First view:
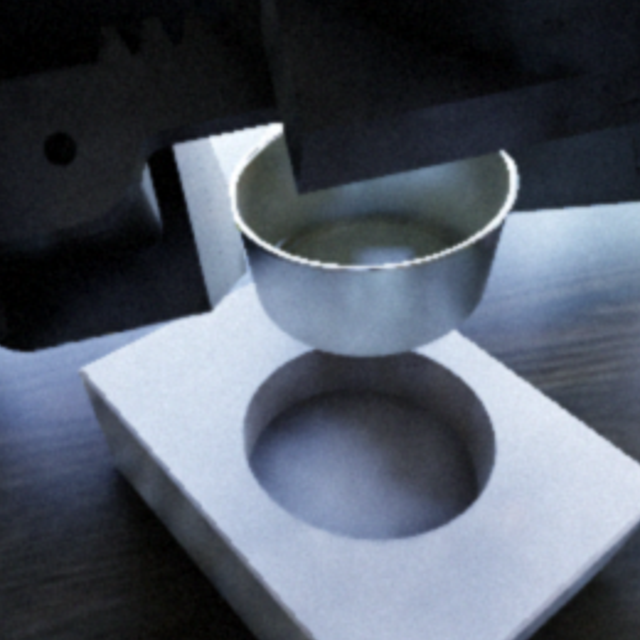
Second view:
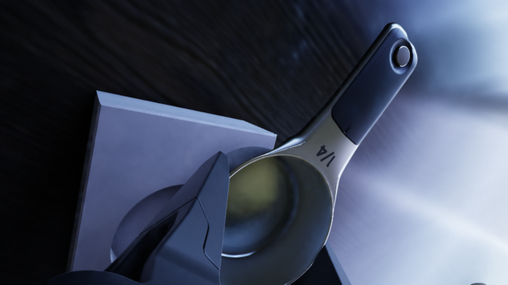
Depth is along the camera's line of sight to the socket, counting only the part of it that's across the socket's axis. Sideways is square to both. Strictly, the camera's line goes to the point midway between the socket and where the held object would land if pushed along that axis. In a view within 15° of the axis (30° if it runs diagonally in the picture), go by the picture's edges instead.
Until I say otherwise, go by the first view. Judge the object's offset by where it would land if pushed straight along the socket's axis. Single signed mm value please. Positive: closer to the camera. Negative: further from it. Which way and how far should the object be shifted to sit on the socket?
35.0
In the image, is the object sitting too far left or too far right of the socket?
Left
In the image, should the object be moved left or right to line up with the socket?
Right
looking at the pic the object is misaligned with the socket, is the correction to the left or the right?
to the right
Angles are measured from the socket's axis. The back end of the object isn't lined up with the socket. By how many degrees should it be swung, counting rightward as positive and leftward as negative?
+5.8°
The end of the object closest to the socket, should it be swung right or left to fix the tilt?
It should be swung left.
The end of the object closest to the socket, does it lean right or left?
It leans right.
